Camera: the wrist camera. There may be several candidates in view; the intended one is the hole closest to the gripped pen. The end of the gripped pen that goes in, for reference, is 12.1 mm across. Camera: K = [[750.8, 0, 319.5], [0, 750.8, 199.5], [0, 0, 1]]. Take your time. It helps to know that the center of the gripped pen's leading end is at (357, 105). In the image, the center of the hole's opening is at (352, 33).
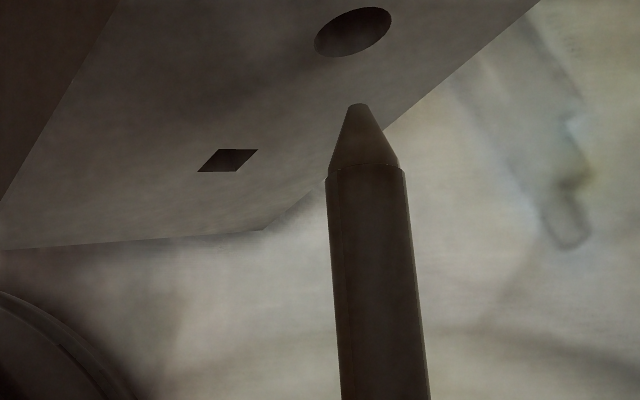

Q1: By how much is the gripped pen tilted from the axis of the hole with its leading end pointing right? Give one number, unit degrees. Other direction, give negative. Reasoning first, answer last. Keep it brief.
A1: Leading end at (357, 105)
30 mm back along its center line: (376, 294)
If it were straight, that would be at (427, 283)
The difference has a component of 50.9 px left
At about 7.01 px/mm, that's 50.9 / 7.01 = 7.3 mm
Its tail end leans asin(7.3 / 30) = 14° that way, so its leading end points right
Answer: 14
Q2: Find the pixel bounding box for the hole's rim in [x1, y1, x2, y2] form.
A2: [313, 6, 391, 57]
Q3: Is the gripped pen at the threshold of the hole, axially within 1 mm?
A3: no
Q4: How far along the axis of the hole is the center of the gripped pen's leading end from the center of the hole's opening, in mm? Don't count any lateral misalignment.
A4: 12.2 mm
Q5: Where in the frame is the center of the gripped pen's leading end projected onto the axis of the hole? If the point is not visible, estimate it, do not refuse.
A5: (378, 97)
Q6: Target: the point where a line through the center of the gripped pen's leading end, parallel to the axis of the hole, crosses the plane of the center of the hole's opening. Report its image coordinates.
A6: (332, 40)
